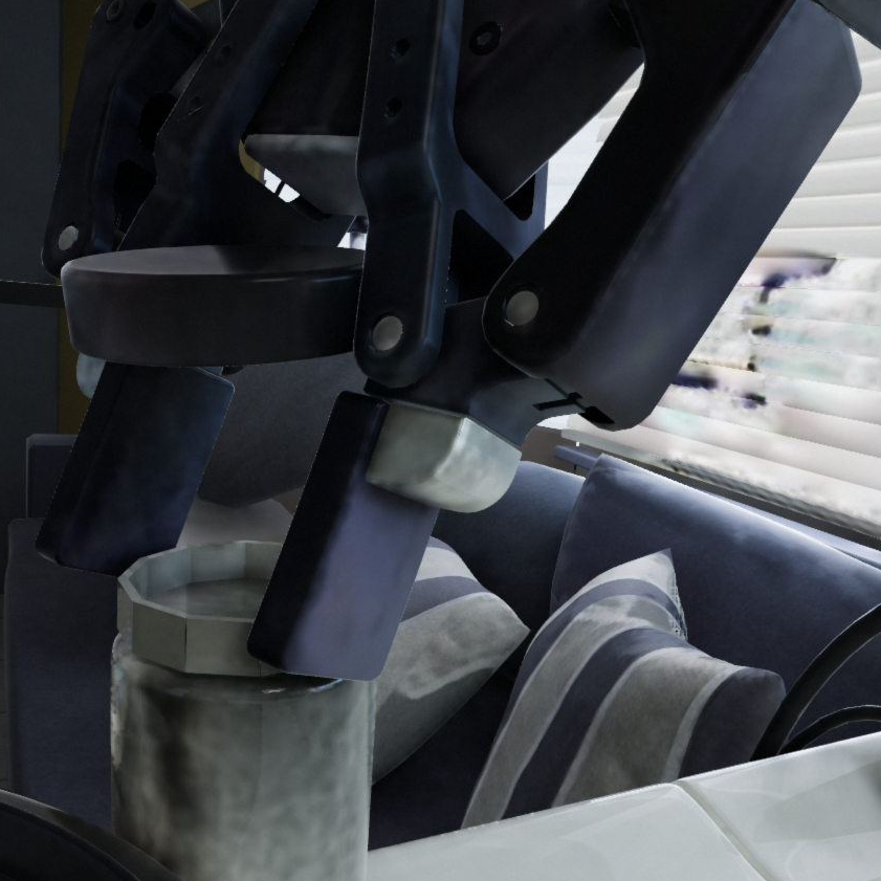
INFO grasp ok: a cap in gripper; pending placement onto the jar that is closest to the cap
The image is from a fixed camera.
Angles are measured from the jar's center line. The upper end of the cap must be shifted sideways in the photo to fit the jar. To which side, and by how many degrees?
Right, 7°
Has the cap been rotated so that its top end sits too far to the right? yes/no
no
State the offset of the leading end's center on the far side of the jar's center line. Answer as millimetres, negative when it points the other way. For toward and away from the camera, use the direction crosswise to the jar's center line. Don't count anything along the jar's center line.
-1
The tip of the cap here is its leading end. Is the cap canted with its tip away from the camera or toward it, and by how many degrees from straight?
Tip away from the camera, 6°
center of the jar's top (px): [251, 576]
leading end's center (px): [238, 335]
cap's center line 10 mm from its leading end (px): [232, 264]
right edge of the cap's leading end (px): [391, 328]
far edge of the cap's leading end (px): [239, 311]
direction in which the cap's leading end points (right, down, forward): [0.00, 0.95, 0.32]
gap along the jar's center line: 37 mm
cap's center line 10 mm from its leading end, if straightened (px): [241, 264]
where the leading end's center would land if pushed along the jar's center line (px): [230, 578]
